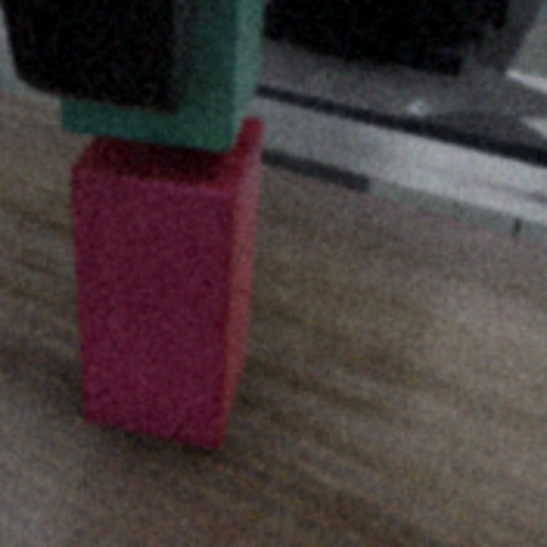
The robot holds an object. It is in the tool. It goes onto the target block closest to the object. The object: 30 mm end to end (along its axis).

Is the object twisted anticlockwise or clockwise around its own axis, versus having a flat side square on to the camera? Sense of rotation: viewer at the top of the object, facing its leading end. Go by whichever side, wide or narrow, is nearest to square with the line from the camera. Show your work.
Across its leading end, its midline runs from [88, 97] to [246, 115]
Square to the camera, that would run from [84, 106] to [247, 106]
So it's rolled about 14° clockwise
Answer: clockwise

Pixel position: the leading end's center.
[165, 106]

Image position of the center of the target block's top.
[172, 140]

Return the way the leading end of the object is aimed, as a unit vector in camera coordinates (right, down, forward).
[-0.01, 0.87, 0.50]

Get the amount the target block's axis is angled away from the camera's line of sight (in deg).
62

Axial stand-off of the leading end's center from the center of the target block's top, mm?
5.7 mm

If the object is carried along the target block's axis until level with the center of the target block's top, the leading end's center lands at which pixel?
[165, 134]
